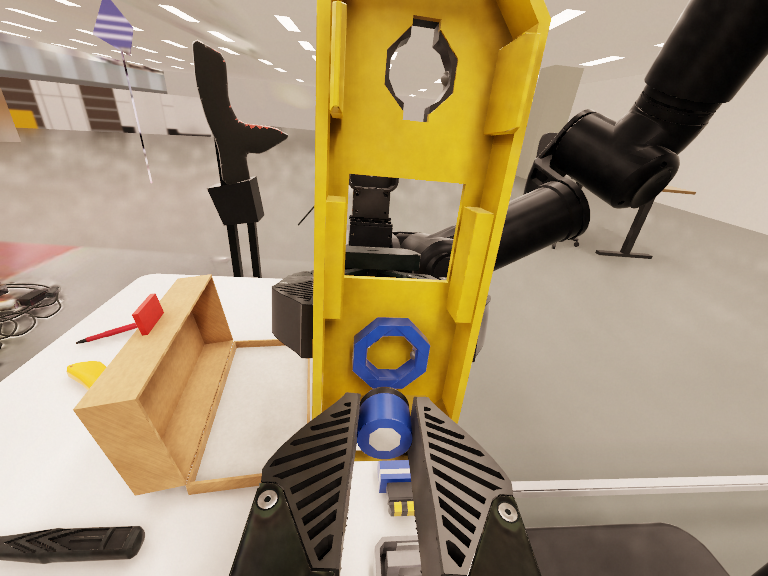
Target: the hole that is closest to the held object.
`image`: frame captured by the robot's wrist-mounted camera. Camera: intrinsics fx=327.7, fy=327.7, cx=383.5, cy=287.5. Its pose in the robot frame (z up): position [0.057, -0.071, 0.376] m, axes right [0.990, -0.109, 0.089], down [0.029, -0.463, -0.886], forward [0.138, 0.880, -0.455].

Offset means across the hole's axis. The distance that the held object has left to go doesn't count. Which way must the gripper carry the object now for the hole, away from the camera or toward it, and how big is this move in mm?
Toward the camera, 11.5 mm.
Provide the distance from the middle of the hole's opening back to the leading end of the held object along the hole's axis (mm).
15.7
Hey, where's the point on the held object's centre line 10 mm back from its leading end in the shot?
(384, 421)
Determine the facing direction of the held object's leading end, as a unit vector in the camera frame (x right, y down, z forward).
[-0.02, -0.39, 0.92]
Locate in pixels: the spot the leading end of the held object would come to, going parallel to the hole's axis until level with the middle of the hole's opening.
(380, 380)
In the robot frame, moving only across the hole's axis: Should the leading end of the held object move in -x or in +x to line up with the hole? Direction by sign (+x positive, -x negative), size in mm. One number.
4.2
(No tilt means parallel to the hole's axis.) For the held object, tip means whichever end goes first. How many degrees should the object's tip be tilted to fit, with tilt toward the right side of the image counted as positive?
-6°
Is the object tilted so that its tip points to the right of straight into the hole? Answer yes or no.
yes
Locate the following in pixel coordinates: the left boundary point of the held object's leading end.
(360, 406)
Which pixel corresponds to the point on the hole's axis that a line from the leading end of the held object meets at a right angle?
(395, 380)
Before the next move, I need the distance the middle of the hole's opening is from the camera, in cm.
15.9 cm
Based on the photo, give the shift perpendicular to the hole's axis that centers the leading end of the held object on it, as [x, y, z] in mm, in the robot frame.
[4.2, 1.1, 12.8]
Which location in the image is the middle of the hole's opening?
(391, 358)
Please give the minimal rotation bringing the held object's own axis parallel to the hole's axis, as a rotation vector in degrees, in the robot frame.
[-1, 0, 6]
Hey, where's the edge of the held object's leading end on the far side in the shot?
(387, 421)
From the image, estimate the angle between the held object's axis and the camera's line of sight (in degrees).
43
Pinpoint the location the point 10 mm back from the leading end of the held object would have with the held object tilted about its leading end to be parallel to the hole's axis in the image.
(386, 420)
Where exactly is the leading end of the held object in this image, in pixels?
(384, 403)
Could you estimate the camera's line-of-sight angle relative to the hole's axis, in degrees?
36
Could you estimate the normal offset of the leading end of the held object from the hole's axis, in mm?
13.5
